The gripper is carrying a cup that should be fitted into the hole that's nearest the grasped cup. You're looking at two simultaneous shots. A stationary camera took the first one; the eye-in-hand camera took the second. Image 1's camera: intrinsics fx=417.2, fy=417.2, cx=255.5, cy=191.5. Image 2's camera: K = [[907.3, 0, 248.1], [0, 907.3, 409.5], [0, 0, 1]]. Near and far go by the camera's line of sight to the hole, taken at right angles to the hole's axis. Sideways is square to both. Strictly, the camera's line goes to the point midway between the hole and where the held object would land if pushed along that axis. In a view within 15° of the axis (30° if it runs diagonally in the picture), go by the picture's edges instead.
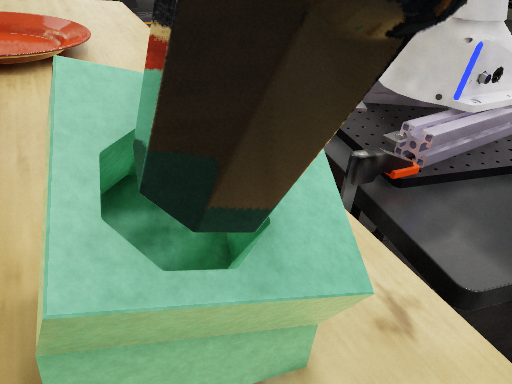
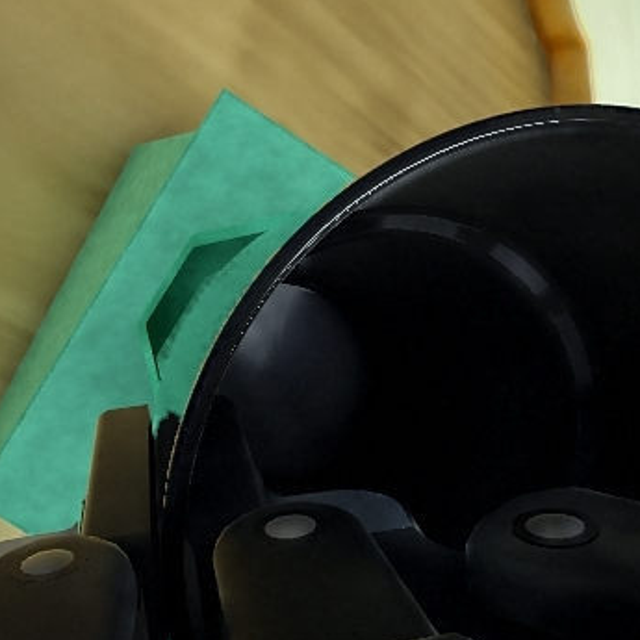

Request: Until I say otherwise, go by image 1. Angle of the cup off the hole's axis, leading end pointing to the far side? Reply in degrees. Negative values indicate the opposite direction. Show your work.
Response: If it were straight, the cup would be seen about 41° from end-on
It's seen about 47° from end-on
Its tail end leans 47 - 41 = 6° to the far side, so its leading end points to the near side
Final answer: -6
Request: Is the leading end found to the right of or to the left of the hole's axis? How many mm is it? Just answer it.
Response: 2.9 mm right
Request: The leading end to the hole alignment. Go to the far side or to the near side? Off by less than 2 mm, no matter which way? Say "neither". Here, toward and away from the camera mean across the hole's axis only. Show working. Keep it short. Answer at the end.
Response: Leading end at (209, 174), hole at (189, 189)
Gap along the axis ≈ 5.9 mm
Pushed straight in, it lands at (203, 183)
Its miss has a component of 12.6 px to the far side
Scale that way ≈ 2.2 px/mm
Offset = 12.6 / 2.2 = 5.7 mm
Final answer: Near side
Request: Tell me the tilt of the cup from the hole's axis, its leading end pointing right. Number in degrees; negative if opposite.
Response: 6
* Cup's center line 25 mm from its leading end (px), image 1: (233, 120)
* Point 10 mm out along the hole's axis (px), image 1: (199, 174)
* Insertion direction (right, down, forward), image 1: [-0.43, 0.52, 0.73]
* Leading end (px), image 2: (272, 375)
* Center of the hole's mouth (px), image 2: (271, 347)
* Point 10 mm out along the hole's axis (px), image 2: (275, 348)
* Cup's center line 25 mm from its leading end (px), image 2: (299, 389)
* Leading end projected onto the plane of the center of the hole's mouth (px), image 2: (270, 374)
